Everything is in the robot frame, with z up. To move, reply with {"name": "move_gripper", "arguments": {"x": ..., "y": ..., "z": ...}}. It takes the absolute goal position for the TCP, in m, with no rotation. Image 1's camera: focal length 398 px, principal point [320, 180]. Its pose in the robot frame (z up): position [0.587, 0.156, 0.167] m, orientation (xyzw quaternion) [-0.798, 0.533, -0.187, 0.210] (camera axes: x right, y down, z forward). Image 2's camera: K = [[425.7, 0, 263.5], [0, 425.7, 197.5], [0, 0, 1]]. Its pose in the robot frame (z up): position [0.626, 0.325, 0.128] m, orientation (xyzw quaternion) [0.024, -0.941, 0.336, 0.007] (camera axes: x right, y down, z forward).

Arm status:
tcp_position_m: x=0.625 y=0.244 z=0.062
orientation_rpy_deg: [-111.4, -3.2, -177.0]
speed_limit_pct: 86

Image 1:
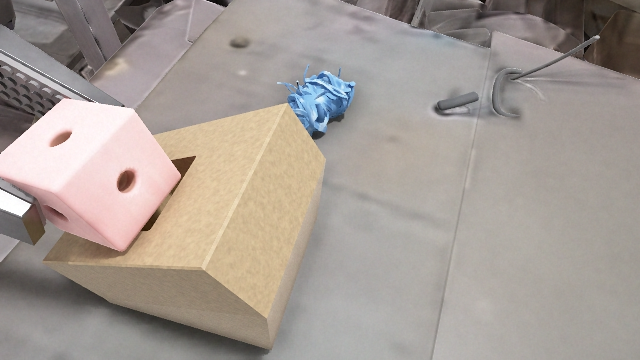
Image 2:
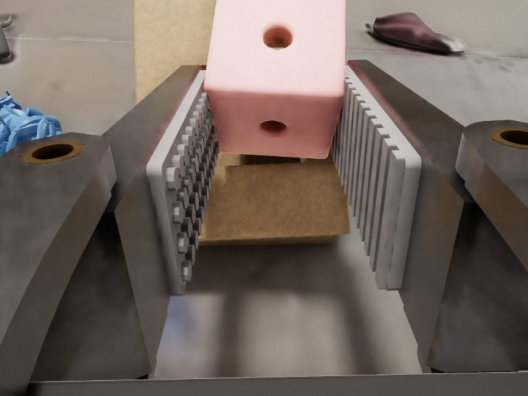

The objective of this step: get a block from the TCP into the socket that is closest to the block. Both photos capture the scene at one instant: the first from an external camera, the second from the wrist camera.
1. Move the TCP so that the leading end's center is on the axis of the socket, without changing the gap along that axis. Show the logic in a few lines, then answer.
Now at x=0.625 y=0.244 z=0.062
Move by x=0.007 y=0.000 z=0.000
x: 0.625 + 0.007 = 0.632
y: 0.244 + 0.000 = 0.244
z: 0.062 + 0.000 = 0.062
So: {"name": "move_gripper", "arguments": {"x": 0.632, "y": 0.244, "z": 0.062}}
